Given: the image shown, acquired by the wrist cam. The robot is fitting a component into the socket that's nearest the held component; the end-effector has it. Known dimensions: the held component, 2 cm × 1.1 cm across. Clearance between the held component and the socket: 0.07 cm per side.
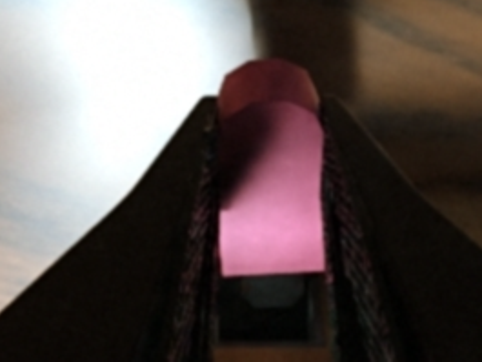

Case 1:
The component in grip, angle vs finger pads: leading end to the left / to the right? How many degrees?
right, 1.3°
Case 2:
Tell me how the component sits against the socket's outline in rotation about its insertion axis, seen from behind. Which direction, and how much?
Counterclockwise, 2.1 degrees
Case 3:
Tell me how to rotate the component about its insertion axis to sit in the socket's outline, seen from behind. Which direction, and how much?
Clockwise, 2.1 degrees
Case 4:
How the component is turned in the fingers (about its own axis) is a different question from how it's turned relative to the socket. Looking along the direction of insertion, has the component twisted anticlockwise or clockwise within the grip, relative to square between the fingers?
anticlockwise
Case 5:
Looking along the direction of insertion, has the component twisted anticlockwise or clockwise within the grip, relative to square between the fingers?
anticlockwise
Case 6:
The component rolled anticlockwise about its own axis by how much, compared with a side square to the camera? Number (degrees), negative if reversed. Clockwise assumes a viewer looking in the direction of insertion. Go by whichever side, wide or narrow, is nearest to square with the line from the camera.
3.2
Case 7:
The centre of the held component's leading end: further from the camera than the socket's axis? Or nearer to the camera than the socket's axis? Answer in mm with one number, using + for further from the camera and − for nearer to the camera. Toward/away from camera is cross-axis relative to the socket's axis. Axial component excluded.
2
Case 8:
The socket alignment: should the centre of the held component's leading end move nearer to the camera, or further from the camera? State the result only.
nearer
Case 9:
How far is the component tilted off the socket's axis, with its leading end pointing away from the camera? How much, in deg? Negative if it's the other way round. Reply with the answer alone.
0.5
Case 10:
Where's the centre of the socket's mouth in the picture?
(262, 308)
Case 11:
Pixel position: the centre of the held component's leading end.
(272, 295)
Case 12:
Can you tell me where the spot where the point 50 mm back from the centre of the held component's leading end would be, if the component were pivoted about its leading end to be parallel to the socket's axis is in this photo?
(271, 117)
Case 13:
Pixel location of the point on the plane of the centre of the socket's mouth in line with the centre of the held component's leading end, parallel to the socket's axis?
(272, 298)
